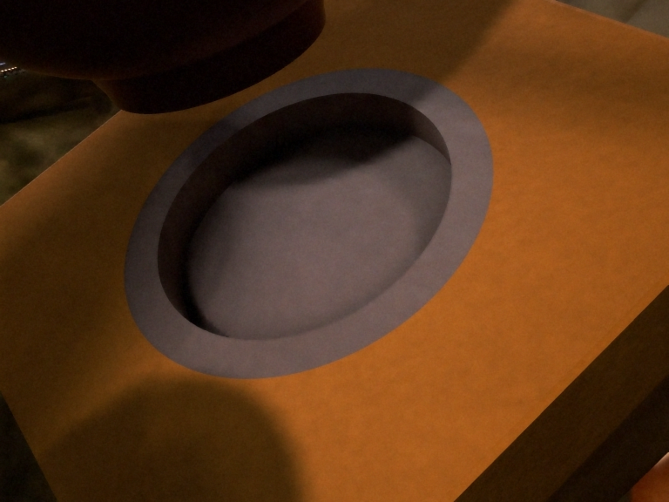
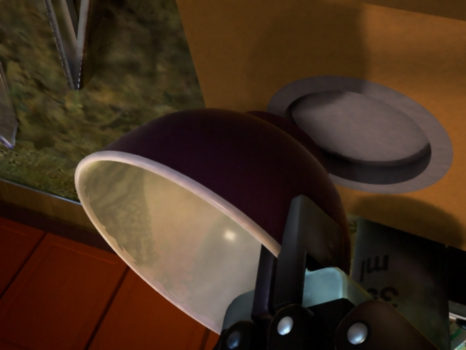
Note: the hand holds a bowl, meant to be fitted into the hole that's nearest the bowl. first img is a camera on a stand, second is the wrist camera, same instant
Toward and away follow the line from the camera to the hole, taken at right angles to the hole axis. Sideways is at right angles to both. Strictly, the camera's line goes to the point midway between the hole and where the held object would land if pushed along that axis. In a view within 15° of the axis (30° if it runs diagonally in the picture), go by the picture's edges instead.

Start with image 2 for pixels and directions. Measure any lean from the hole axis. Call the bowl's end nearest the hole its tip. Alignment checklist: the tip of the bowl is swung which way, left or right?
right
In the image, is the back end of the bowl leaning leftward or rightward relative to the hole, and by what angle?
Leftward, 9°
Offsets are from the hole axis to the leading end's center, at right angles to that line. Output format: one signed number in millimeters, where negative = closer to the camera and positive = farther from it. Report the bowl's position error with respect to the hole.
-4.3
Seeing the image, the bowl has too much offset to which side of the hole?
The left
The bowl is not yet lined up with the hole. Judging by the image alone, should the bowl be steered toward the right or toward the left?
Toward the right
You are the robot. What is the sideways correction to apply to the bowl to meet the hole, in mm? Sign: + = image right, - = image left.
+29.5 mm
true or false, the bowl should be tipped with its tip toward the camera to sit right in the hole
true
